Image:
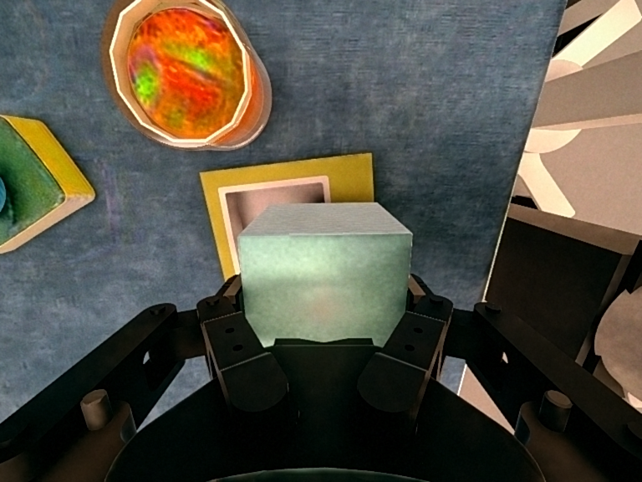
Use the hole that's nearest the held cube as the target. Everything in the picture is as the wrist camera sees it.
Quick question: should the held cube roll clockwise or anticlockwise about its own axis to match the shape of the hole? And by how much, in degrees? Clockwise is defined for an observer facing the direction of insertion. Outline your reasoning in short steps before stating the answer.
Across its leading end, its midline runs from (271, 255) to (375, 254)
Matched to the hole, that would run from (271, 260) to (375, 250)
So it's rolled about 5° clockwise
So: 5° anticlockwise
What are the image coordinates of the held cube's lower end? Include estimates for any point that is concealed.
(323, 255)
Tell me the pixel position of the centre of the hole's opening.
(280, 236)
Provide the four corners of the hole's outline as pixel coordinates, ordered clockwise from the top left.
(223, 193), (322, 181), (332, 275), (243, 284)
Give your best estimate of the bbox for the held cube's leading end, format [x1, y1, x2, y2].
[267, 202, 377, 302]
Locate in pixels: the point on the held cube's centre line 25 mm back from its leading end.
(323, 269)
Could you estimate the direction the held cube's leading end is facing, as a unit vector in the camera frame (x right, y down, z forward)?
[0.01, -0.29, 0.96]
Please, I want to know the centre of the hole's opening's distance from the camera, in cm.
21.1 cm
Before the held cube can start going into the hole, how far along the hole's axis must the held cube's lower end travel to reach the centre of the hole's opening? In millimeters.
25.6 mm
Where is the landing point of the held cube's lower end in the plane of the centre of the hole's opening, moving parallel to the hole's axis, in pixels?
(323, 243)
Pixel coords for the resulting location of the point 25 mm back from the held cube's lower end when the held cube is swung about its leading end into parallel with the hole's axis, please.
(323, 269)
